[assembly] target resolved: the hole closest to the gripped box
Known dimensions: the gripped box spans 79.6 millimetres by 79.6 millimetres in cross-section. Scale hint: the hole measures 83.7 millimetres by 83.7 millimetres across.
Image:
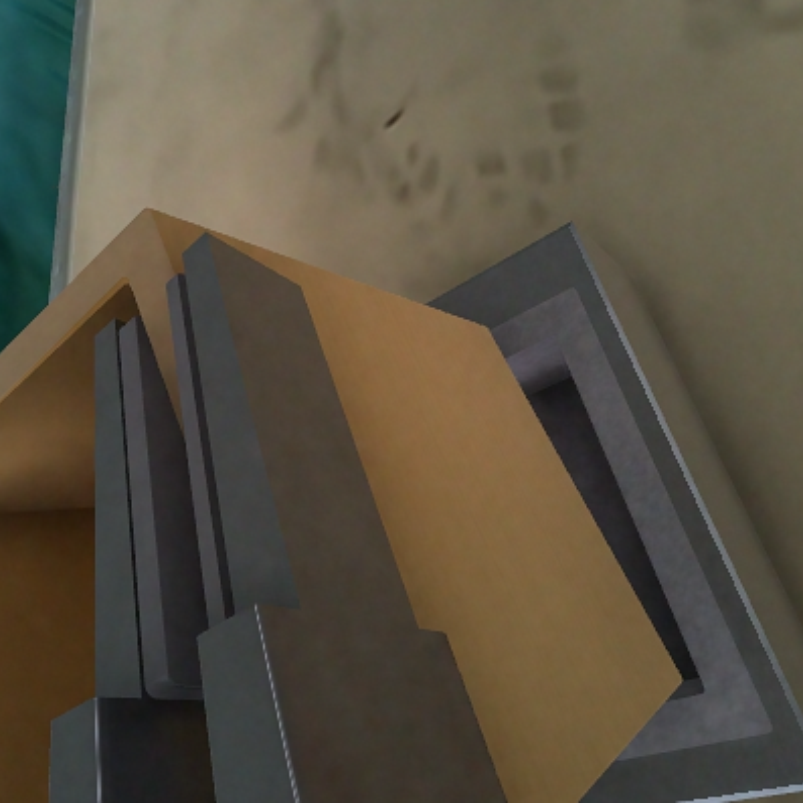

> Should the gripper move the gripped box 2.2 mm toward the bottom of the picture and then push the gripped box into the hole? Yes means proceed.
No. That move goes the wrong way. Tilt the gripped box's rear end 5° toward the top of the picture, pivoting on its leading end. Roll it 6° clockwise, as seen from its rear end. Move the gripped box 2.2 mm toward the top of the picture. Then slide it straight in.
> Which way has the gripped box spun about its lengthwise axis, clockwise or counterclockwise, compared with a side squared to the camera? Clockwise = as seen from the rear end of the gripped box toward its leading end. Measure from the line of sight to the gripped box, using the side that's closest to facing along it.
Counterclockwise
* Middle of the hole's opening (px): [464, 553]
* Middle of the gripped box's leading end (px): [423, 564]
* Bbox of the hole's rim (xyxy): [300, 334, 706, 763]
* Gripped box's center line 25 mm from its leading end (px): [365, 578]
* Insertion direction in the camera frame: [0.61, 0.18, 0.77]
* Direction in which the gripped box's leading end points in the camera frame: [0.59, 0.10, 0.80]
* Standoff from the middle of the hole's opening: 22.0 mm
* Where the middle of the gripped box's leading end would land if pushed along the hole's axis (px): [467, 562]
